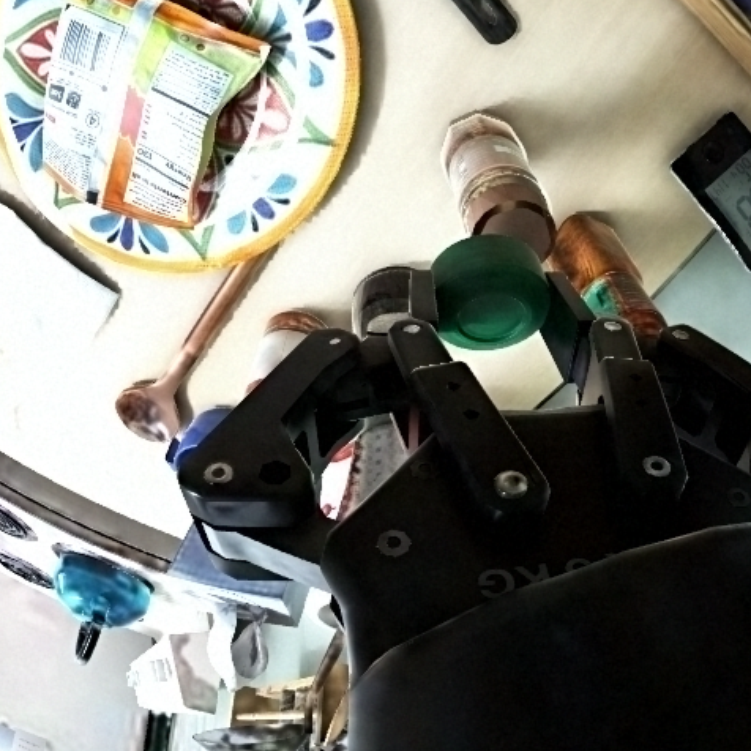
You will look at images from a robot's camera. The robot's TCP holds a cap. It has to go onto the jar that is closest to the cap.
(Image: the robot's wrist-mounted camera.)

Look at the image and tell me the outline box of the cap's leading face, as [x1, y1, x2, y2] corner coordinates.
[427, 233, 541, 317]
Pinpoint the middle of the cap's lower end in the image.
[485, 278]
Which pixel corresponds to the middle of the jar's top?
[514, 241]
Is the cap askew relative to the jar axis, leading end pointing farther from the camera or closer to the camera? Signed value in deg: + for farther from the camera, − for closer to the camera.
-7.6
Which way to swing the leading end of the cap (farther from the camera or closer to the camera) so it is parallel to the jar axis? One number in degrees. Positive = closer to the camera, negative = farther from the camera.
-7.6
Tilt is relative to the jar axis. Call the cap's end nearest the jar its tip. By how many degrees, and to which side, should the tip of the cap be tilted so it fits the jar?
3.8° to the left
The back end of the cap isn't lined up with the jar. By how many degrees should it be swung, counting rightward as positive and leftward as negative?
+3.8°
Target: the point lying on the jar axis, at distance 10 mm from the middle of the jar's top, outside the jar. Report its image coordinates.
[519, 254]
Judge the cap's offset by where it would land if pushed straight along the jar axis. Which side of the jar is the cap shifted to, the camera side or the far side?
The camera side, 5.7 mm.
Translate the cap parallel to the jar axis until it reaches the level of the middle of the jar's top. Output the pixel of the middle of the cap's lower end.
[475, 240]
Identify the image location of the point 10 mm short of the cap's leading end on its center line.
[488, 299]
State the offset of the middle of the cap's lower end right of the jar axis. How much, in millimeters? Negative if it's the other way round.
-14.5
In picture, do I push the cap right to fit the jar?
Yes
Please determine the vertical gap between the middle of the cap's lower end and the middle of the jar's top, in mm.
26.2
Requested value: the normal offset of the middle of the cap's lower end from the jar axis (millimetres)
15.5
